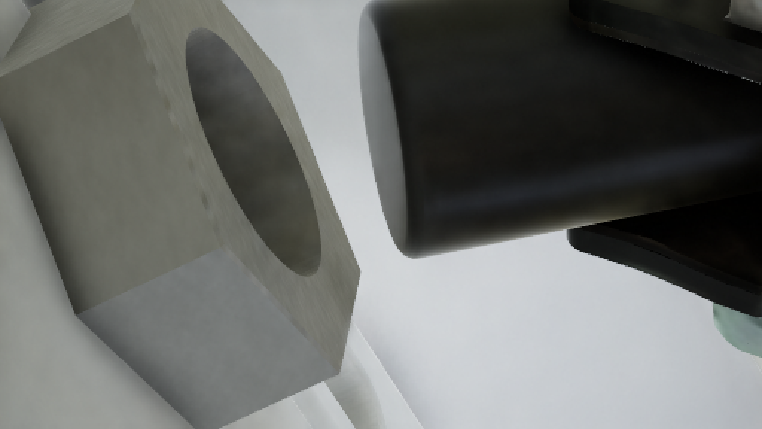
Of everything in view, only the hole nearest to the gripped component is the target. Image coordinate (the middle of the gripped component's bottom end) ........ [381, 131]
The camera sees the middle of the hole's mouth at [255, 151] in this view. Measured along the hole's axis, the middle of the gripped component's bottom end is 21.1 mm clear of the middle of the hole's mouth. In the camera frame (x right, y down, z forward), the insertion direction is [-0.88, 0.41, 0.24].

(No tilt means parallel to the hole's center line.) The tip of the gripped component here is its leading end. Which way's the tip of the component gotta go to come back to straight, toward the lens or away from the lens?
Away
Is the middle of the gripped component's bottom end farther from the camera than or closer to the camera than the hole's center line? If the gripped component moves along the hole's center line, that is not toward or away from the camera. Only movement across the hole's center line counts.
Closer
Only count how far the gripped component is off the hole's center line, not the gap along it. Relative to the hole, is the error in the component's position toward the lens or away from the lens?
Toward the lens
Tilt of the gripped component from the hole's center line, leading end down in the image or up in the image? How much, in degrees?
Up, 16 deg
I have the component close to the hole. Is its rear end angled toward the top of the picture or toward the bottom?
Bottom
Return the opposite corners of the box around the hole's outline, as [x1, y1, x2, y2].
[185, 27, 321, 275]
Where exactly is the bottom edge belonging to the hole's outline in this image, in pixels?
[314, 275]
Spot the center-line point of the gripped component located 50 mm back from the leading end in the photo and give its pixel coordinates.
[689, 82]
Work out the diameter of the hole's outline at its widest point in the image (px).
274 px
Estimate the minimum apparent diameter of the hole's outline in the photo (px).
75 px
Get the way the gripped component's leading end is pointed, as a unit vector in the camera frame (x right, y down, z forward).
[-0.98, 0.16, -0.13]
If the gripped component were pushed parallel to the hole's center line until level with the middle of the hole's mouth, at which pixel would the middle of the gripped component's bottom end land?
[263, 186]
